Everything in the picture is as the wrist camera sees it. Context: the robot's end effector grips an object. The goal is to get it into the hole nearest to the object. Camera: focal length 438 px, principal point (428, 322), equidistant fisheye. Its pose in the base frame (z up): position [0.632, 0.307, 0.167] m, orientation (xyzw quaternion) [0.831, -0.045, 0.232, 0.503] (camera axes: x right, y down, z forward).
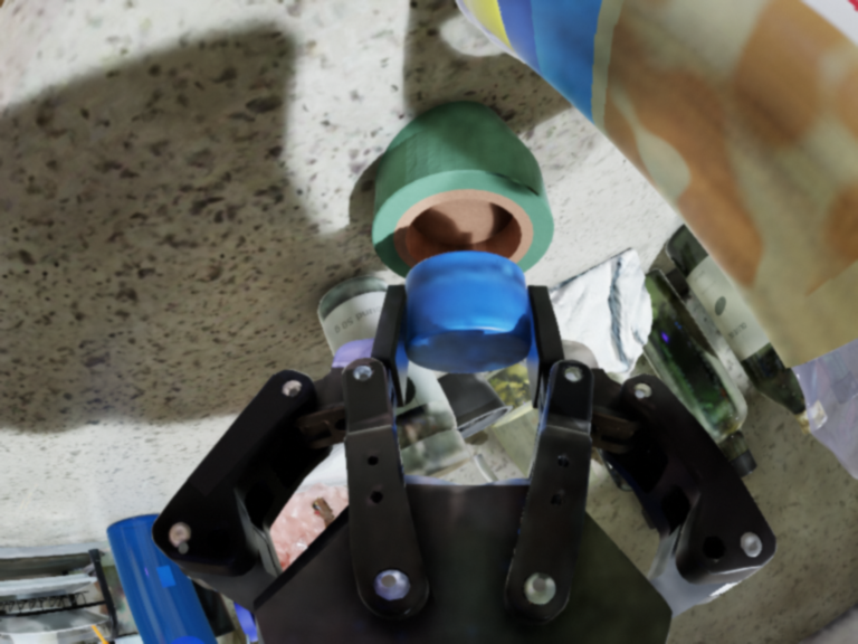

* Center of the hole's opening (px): (463, 240)
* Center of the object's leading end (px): (465, 281)
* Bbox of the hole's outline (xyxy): [405, 199, 521, 274]
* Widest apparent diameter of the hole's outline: 116 px
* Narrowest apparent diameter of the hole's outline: 75 px
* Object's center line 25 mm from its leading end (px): (467, 350)
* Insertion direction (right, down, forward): [-0.01, -0.87, 0.49]
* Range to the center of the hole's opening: 16.2 cm
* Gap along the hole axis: 18 mm
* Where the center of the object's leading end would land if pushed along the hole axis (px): (462, 241)
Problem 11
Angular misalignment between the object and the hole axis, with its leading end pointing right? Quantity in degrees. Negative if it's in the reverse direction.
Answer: +1
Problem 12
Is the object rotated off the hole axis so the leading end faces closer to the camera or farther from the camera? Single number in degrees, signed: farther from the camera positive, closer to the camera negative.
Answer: -6
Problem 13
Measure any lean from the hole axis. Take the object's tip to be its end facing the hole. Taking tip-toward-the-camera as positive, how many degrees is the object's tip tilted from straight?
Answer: 6 degrees
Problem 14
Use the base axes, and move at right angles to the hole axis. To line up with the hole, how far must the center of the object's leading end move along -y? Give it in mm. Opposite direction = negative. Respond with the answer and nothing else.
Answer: 0
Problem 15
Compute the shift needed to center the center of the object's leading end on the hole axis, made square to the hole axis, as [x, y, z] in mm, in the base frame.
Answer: [0.4, 0.5, 0.2]
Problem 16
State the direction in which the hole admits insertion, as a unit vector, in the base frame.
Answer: [0.43, 0.00, -0.90]
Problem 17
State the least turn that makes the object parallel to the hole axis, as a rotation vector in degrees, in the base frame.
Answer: [-5, 0, -2]
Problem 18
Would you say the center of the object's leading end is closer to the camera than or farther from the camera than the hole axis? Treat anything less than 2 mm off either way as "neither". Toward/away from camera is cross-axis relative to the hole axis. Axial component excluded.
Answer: neither
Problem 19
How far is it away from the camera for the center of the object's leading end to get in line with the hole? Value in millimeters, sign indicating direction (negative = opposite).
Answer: 0
